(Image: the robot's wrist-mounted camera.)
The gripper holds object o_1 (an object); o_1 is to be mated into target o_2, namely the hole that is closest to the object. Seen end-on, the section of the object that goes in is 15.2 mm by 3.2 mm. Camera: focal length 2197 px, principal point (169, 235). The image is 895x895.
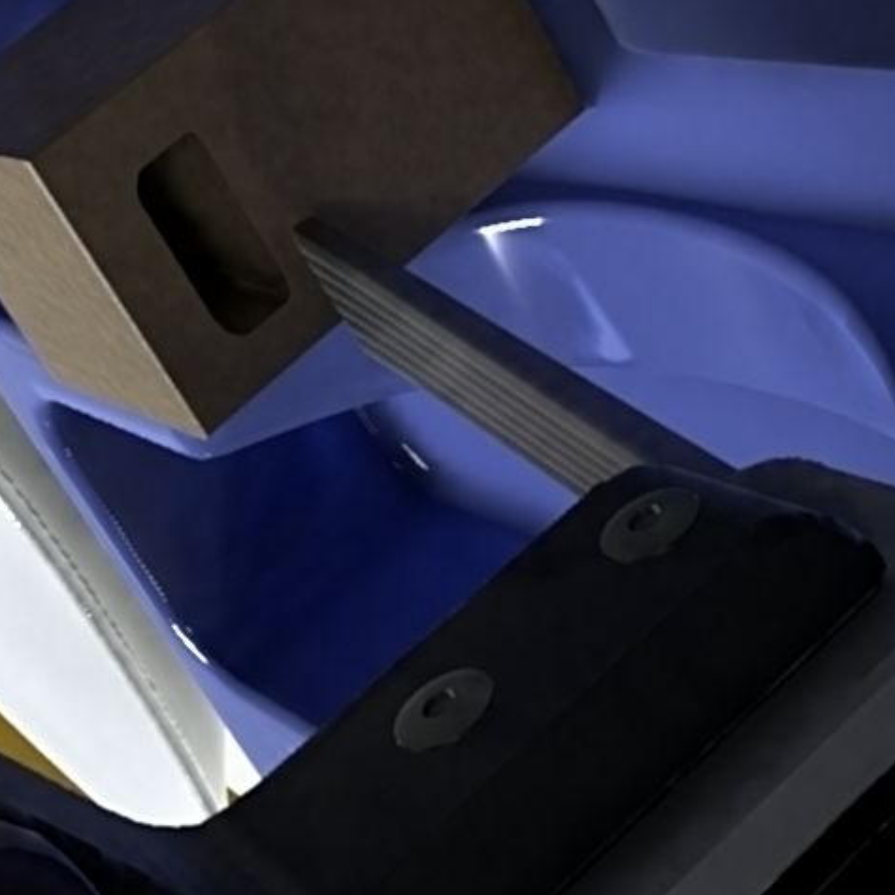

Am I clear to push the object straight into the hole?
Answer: Not yet. Swing the object's rear end 7° up in the image and 12° away from the camera, pivoting on its leading end. Move the object 9 mm towards the camera. Then push it straight in.
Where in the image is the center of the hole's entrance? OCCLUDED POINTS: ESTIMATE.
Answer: (212, 239)
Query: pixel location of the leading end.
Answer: (335, 284)
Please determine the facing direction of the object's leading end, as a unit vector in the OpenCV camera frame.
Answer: [-0.24, -0.18, 0.96]
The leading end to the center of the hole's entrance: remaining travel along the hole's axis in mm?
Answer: 10 mm
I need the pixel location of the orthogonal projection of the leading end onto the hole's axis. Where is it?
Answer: (263, 250)
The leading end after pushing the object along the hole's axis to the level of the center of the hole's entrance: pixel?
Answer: (283, 271)
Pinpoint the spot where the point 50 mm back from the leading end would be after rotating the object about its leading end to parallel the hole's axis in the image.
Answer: (685, 365)
